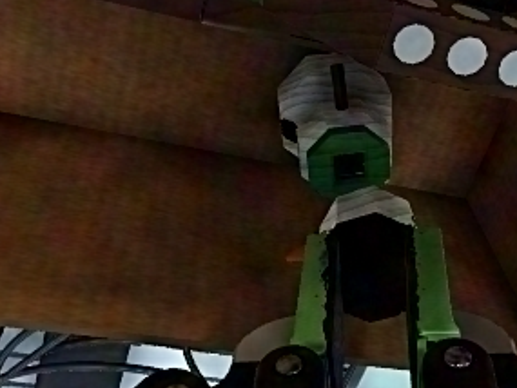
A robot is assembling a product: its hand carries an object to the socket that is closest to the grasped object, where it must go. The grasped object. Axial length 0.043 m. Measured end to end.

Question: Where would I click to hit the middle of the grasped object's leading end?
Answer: (367, 195)

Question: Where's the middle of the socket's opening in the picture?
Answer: (349, 168)

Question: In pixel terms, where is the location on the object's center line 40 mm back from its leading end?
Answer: (373, 284)

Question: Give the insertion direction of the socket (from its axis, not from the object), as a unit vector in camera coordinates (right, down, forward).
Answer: [-0.14, -0.50, 0.85]

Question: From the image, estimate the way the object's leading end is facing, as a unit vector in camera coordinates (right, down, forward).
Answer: [-0.01, -0.44, 0.90]

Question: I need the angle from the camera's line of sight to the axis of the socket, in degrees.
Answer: 34 degrees

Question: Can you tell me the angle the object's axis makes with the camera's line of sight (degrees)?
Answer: 31 degrees

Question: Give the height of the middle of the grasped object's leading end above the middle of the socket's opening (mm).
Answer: 15 mm

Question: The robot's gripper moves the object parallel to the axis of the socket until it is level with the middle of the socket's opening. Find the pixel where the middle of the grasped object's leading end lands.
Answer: (359, 168)

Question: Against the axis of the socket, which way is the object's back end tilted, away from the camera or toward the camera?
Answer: Toward

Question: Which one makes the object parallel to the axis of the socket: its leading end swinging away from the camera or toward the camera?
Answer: Toward

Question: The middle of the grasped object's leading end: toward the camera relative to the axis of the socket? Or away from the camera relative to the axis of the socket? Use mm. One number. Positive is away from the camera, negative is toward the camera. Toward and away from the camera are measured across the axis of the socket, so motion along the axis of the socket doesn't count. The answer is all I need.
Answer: 1

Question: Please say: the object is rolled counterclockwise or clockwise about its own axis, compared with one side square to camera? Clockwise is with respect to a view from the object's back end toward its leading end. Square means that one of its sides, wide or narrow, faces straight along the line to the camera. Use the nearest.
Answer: Counterclockwise

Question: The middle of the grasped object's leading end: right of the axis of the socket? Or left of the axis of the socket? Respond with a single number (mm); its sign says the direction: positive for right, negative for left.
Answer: 3

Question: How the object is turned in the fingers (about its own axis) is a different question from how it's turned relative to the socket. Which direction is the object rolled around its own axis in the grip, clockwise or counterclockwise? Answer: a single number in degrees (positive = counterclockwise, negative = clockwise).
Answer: 16

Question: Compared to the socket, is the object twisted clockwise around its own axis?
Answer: No

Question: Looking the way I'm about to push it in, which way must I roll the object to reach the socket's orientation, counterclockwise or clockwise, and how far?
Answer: Clockwise, 16°.

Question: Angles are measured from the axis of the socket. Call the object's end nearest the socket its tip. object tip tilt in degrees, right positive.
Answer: 6
